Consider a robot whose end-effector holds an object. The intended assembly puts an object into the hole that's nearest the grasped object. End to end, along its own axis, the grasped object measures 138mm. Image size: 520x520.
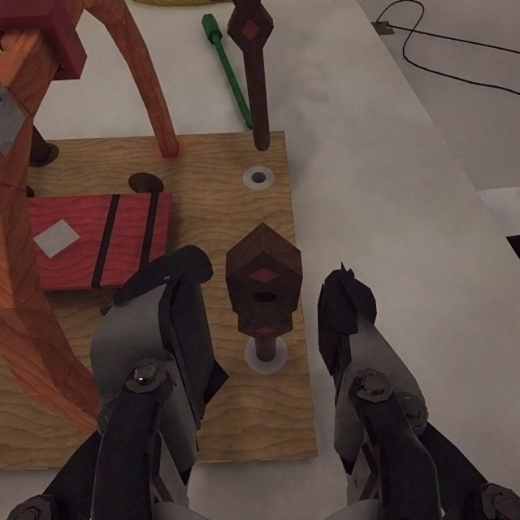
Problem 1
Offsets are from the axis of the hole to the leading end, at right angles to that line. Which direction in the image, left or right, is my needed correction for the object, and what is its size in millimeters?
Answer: Left, 3.5 mm

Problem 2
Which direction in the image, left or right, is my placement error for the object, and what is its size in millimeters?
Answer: Right, 3.5 mm

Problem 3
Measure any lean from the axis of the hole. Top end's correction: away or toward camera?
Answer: toward

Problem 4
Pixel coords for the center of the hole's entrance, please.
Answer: (258, 177)

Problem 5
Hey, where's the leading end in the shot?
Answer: (262, 147)

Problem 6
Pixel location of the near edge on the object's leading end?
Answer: (262, 151)

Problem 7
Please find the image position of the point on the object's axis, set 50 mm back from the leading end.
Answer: (255, 73)

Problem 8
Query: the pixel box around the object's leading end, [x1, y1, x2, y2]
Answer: [255, 142, 269, 151]

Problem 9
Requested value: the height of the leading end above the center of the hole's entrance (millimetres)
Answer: 28.0 mm

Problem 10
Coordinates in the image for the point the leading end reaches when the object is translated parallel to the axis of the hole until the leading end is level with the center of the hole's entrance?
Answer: (263, 176)
